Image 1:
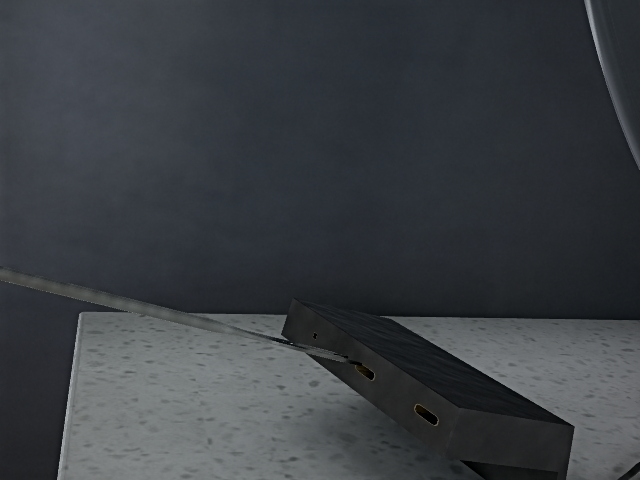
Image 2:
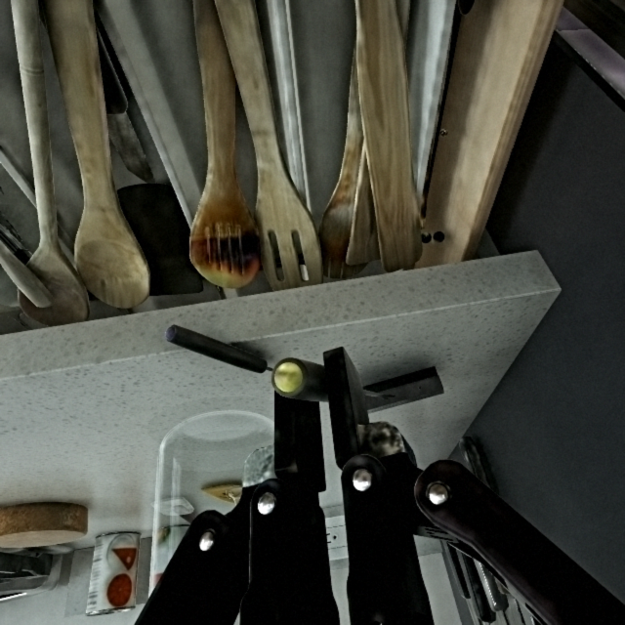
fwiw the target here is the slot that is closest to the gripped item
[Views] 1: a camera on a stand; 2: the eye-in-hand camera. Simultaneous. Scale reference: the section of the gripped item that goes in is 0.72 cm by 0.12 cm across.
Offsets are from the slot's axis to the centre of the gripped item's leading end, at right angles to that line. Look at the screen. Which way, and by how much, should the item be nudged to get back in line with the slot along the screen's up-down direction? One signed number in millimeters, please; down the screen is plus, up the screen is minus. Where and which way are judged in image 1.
+1.9 mm
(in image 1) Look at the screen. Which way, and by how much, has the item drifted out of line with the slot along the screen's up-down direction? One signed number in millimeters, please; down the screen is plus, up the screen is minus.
-1.9 mm
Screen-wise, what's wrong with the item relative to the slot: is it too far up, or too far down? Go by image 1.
It's too far up on the screen.
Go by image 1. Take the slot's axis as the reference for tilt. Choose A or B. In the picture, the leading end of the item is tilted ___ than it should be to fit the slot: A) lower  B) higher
A
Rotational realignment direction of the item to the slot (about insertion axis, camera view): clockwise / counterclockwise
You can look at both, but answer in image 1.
clockwise
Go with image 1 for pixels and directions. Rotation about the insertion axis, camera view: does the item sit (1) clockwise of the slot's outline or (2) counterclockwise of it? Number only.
2
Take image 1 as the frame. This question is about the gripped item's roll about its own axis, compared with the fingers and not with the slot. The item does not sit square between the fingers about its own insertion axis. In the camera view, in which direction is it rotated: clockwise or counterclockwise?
Counterclockwise
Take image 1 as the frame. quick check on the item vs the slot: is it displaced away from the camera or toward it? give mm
away from the camera, 2.0 mm
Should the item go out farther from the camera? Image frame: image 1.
No
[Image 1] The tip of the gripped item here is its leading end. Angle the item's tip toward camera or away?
toward
